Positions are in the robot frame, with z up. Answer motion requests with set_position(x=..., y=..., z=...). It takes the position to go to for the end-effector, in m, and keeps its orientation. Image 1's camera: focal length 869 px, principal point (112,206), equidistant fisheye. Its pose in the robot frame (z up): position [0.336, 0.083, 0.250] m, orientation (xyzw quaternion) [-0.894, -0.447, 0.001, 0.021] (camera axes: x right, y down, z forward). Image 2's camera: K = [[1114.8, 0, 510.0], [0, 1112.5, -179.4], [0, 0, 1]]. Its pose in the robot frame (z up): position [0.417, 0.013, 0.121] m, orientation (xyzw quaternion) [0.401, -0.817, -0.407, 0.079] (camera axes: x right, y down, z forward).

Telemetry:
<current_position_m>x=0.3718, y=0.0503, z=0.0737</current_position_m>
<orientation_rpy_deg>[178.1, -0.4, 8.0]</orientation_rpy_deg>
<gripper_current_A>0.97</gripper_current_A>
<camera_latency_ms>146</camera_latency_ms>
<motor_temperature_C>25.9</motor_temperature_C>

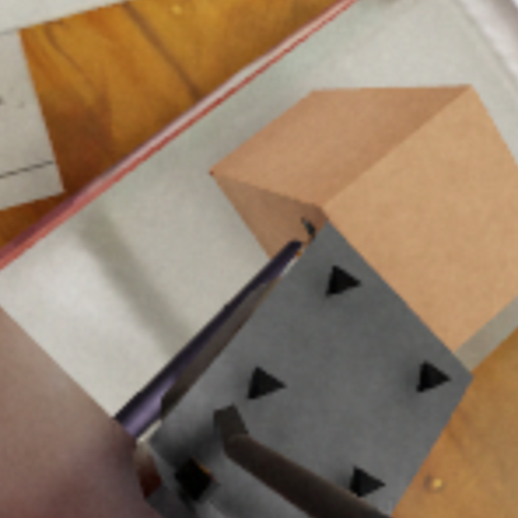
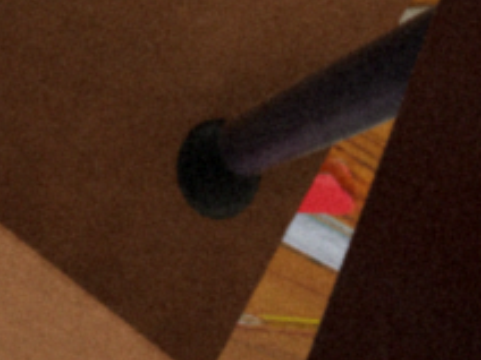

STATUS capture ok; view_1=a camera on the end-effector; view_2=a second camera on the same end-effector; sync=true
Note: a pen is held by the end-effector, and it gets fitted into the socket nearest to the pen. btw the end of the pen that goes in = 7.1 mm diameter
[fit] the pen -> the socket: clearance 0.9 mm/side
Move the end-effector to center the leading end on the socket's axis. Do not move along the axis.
set_position(x=0.3717, y=0.0503, z=0.0756)

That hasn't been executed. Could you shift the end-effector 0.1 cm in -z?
set_position(x=0.3718, y=0.0503, z=0.0727)
